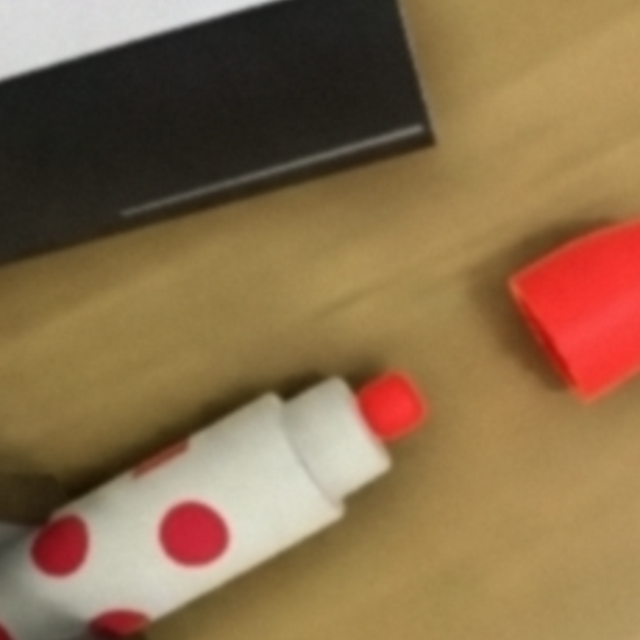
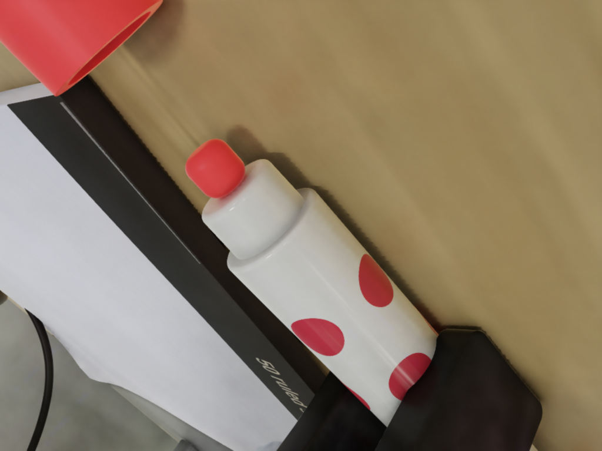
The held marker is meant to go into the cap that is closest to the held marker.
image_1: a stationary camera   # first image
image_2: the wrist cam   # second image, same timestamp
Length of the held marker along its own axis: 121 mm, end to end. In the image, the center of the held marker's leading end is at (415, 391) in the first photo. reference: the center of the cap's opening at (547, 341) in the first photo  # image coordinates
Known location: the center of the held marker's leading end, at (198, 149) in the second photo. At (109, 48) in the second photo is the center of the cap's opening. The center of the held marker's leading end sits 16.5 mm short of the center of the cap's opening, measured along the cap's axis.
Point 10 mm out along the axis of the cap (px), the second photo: (168, 111)
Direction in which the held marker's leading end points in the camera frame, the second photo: [-0.62, -0.70, -0.35]

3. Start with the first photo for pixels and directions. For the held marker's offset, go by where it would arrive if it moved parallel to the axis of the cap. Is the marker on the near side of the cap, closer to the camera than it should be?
No

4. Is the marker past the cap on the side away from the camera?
Yes
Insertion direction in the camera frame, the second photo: [-0.63, -0.70, -0.35]
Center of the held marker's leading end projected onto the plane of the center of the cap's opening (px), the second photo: (107, 52)
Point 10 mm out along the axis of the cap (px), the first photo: (475, 384)
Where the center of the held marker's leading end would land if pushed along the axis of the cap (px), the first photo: (533, 320)
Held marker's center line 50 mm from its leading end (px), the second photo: (403, 372)

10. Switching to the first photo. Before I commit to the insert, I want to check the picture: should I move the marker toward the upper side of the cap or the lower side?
Move it toward the lower side in the picture.

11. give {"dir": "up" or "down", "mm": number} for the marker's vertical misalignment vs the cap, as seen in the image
{"dir": "up", "mm": 3}

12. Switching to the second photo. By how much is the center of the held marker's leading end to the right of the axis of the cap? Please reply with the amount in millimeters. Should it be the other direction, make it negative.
-1

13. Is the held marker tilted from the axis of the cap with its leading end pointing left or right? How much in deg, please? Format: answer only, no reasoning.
Right, 0.1 deg
